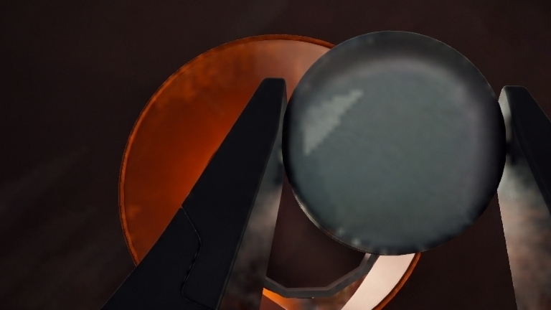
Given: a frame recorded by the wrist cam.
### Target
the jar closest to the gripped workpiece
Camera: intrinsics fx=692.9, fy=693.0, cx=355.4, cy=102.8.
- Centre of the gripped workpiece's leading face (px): (389, 148)
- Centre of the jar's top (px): (307, 212)
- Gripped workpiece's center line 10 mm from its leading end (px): (393, 140)
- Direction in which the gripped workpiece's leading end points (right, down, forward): [-0.04, 0.20, 0.98]
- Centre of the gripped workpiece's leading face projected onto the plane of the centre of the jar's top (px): (380, 154)
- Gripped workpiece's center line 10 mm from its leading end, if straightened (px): (397, 141)
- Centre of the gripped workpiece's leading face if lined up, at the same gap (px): (309, 210)
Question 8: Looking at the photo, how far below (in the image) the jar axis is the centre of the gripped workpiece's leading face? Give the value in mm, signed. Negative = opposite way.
-12.4
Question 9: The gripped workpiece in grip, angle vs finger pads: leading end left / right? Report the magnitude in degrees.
1° left
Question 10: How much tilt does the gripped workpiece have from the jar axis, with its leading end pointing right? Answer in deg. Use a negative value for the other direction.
4
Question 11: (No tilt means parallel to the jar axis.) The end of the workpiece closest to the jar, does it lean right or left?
It leans right.
